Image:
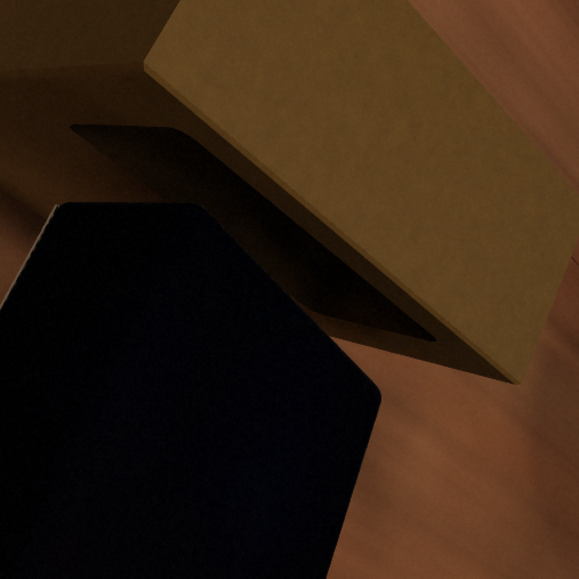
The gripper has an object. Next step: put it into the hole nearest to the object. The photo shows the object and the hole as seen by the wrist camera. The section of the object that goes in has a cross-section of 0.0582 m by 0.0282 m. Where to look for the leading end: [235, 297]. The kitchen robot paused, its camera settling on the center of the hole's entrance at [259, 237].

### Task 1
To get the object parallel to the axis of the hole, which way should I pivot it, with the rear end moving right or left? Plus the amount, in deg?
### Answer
4° left

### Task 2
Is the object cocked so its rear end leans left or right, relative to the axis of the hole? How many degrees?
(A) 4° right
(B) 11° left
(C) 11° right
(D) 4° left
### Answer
A
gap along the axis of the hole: 8 mm
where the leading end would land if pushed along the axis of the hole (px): [257, 255]
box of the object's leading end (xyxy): [62, 193, 388, 389]

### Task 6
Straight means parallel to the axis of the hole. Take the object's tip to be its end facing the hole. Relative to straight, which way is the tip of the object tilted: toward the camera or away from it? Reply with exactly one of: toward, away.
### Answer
away

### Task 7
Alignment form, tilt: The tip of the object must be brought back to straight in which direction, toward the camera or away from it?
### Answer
The tip must be brought back 9° toward the camera.
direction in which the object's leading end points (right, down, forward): [0.35, -0.80, 0.48]
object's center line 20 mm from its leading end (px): [185, 418]

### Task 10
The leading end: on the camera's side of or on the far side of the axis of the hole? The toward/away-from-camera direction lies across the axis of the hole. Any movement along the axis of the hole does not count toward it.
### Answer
far side

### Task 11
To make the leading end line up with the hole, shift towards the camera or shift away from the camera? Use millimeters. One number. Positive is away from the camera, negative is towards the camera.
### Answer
-11
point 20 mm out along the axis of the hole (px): [196, 360]
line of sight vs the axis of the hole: 76°
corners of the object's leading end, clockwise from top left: [62, 193], [202, 195], [388, 389], [259, 369]

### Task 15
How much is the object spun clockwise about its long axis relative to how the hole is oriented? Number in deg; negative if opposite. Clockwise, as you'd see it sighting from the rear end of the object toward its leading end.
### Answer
9

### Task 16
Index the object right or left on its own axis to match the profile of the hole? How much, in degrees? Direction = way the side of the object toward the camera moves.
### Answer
9° left
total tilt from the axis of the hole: 10°
